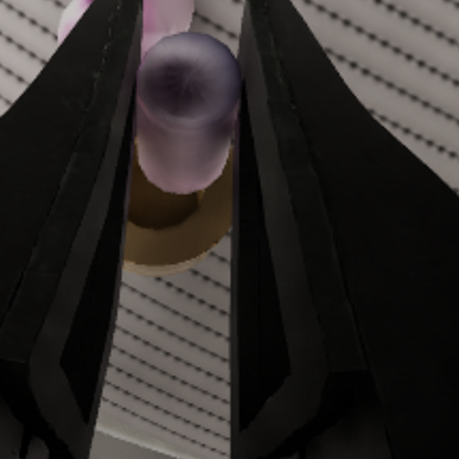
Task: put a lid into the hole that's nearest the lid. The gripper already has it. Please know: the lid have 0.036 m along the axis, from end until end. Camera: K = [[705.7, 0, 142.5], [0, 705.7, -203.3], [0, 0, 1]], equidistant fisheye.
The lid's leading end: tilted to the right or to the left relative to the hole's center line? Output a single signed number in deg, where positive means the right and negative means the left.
1
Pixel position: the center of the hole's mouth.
(156, 184)
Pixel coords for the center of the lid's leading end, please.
(182, 152)
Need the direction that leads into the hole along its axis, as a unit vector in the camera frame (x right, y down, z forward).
[0.01, 0.68, 0.74]
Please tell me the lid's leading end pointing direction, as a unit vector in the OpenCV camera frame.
[0.02, 0.70, 0.71]
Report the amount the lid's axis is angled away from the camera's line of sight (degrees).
16 degrees
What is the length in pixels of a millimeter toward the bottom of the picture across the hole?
4.4
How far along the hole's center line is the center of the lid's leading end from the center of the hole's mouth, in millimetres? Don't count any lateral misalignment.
Hard to tell when looking along the axis: roughly 19 to 36 mm. A side view would settle it.
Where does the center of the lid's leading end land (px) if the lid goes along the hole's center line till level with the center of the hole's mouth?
(176, 188)
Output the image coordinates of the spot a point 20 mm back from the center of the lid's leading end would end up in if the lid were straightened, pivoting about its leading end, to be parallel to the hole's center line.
(188, 120)
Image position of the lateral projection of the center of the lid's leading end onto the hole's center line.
(158, 146)
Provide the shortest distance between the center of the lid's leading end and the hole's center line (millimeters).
4.2 mm
